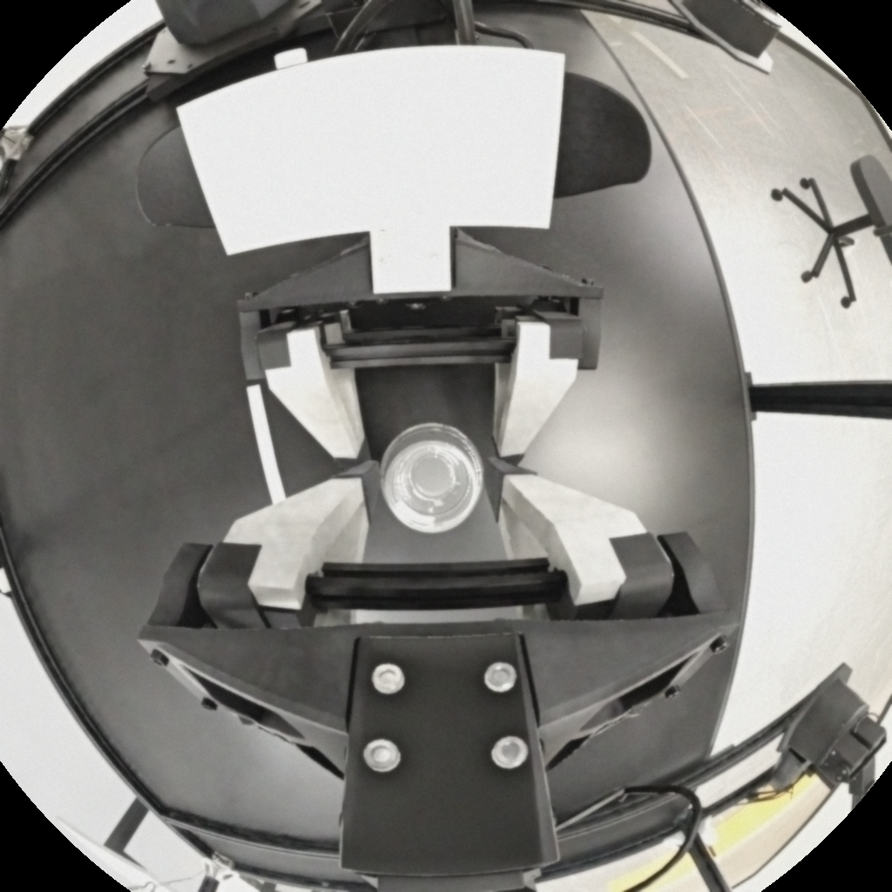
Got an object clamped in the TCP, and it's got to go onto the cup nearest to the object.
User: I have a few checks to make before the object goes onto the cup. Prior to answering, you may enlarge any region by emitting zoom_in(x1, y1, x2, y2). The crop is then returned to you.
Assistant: zoom_in(320, 380, 520, 580)
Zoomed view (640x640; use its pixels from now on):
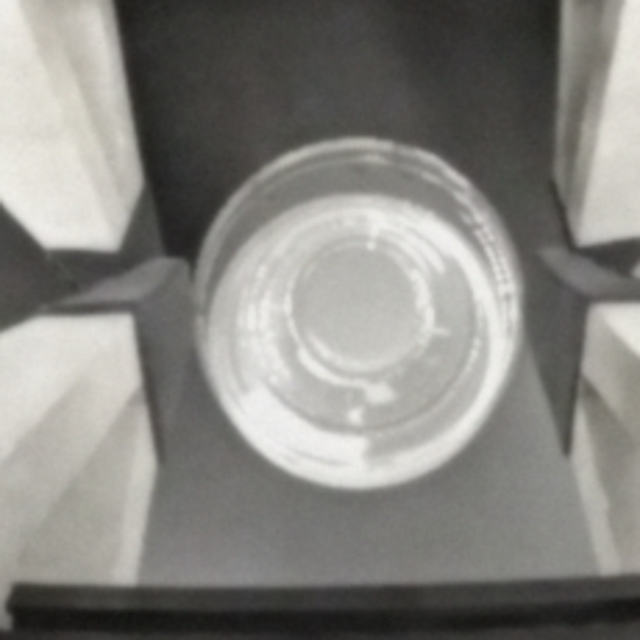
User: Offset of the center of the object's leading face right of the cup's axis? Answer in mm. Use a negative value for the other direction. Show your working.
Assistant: Leading end at [358, 311], cup at [357, 346]
Gap along the axis ≈ 4.2 mm
Pushed straight on, it lands at [358, 306]
Its miss has a component of 1.3 px right
Scale that way ≈ 6.91 px/mm
Offset = 1.3 / 6.91 = 0.2 mm
=> 0.2
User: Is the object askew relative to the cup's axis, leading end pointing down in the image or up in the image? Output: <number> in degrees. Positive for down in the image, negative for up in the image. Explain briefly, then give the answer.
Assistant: Leading end at [358, 311]
10 mm back along its center line: [358, 321]
If it were straight, that would be at [357, 324]
The difference has a component of 3.3 px up in the image
At about 7.39 px/mm, that's 3.3 / 7.39 = 0.4 mm
Its tail end leans asin(0.4 / 10) = 2° that way, so its leading end points down in the image
=> 2
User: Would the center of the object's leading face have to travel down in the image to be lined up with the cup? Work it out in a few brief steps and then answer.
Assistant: Leading end at [358, 311], cup at [357, 346]
Gap along the axis ≈ 4.2 mm
Pushed straight on, it lands at [358, 306]
Its miss has a component of 40.1 px up in the image
Scale that way ≈ 6.77 px/mm
Offset = 40.1 / 6.77 = 5.9 mm
=> Yes
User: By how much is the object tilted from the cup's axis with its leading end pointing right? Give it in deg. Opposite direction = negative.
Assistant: -1
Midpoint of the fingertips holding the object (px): [358, 316]
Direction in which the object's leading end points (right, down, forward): [-0.04, -0.05, 1.00]
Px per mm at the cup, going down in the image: 6.7
